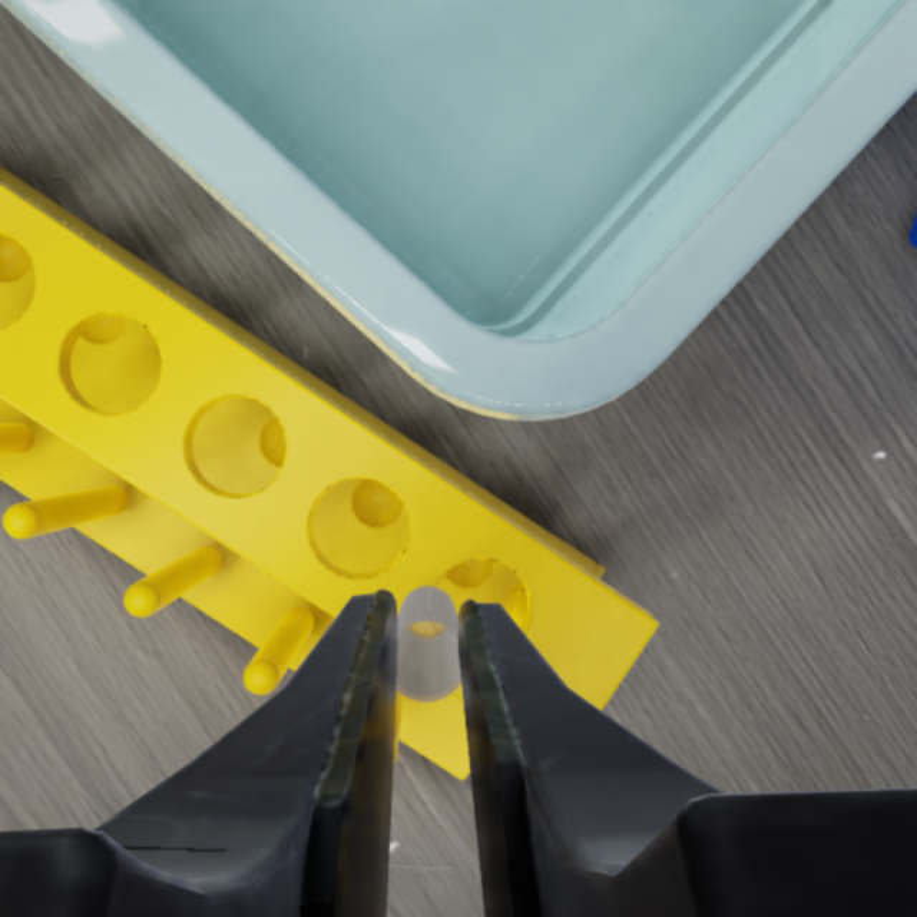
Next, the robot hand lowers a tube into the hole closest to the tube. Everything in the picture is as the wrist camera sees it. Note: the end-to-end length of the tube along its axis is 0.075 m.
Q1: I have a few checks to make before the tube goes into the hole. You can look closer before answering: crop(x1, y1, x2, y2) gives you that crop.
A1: crop(240, 430, 590, 780)
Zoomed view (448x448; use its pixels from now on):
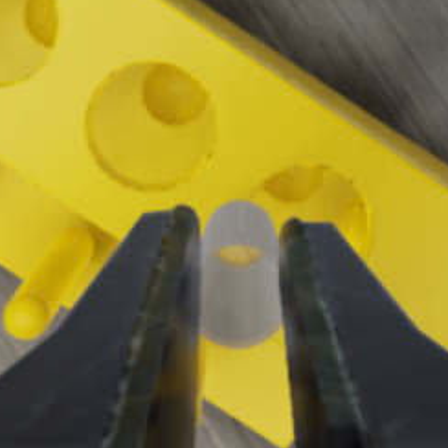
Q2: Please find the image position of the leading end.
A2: (240, 232)
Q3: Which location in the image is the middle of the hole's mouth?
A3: (308, 229)
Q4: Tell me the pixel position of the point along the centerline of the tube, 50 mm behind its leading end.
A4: (238, 267)
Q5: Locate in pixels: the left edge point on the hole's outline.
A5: (244, 230)
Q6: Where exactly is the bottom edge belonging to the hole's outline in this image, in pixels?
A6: (308, 293)
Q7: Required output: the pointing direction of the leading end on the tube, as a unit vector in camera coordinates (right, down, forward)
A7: [-0.03, 0.06, 1.00]
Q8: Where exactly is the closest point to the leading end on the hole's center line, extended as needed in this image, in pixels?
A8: (309, 234)
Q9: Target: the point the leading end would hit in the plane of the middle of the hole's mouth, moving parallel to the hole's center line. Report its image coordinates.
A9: (240, 228)
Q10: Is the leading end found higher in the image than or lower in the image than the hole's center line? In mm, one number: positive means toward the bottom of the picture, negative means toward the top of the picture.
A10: -0.3
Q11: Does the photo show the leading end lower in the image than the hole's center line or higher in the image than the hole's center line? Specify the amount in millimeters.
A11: higher, 0.3 mm
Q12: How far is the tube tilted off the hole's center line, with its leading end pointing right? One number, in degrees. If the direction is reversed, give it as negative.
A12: 0
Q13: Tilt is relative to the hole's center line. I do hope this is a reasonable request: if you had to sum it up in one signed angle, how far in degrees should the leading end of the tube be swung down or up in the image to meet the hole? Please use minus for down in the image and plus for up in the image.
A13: +5°
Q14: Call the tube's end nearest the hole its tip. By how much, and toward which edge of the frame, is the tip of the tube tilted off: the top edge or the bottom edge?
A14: 5° toward the bottom edge
